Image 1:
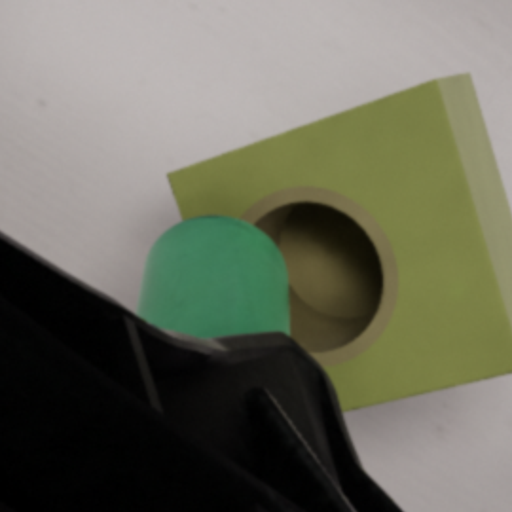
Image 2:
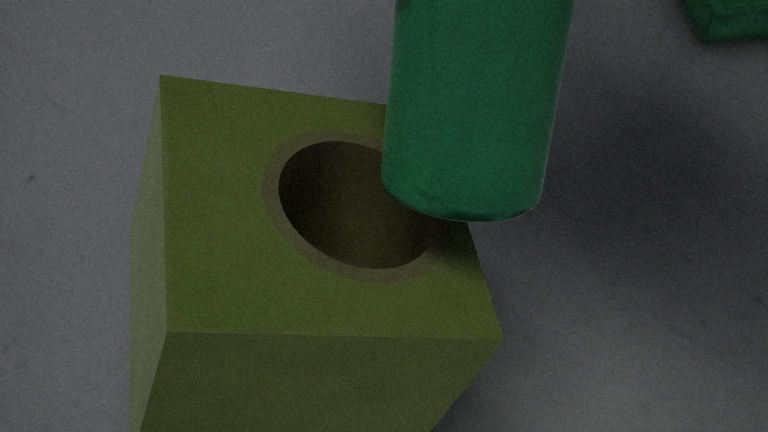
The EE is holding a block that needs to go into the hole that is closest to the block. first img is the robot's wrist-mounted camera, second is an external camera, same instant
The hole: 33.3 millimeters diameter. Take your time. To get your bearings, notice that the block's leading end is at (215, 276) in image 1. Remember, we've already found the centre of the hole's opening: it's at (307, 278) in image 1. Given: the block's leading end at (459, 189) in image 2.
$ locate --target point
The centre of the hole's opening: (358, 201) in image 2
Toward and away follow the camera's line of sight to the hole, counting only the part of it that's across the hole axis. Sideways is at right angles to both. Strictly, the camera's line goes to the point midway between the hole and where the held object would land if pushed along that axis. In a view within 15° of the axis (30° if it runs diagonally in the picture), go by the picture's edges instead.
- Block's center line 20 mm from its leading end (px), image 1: (211, 330)
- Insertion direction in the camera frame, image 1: [0.35, -0.25, 0.90]
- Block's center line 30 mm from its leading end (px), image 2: (479, 31)
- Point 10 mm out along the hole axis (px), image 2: (375, 167)
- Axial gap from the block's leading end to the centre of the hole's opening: 14 mm
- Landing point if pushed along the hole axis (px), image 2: (432, 235)
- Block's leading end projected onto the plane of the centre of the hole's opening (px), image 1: (237, 264)
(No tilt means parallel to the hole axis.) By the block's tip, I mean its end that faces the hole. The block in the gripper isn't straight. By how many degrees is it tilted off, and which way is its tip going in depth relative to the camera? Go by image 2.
16°, tip toward the camera
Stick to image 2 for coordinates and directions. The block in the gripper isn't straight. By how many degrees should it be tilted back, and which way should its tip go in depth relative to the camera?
16°, tip away from the camera
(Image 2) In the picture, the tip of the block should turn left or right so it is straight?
left
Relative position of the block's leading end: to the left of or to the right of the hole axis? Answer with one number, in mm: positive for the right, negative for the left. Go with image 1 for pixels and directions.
-16
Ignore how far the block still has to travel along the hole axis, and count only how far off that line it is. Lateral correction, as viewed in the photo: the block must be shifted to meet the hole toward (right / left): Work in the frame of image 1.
Right
